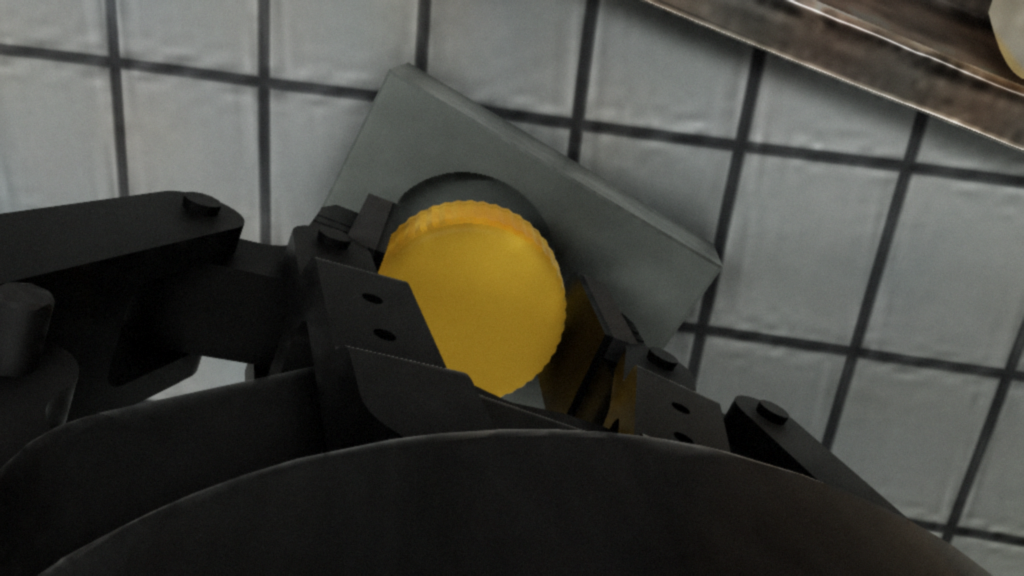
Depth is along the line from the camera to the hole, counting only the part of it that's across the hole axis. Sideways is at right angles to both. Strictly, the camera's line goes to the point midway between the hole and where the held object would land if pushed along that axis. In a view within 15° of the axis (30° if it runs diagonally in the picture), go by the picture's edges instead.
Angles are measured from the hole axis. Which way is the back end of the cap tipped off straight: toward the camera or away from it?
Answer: The back end is tipped toward the camera.
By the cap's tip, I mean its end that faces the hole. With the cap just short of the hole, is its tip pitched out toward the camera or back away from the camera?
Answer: Back away from the camera
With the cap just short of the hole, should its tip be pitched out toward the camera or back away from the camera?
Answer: Out toward the camera
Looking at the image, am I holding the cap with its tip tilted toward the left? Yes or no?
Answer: Yes
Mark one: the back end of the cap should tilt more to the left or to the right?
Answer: left
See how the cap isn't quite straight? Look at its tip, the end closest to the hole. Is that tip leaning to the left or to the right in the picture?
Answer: Left
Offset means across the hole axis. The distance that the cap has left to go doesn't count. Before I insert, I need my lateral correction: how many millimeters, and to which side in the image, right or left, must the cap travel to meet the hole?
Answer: 3 mm, left
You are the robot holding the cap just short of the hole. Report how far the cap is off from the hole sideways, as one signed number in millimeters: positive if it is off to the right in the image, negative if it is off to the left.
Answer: +3 mm
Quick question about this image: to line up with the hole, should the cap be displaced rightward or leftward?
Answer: It should be displaced leftward.
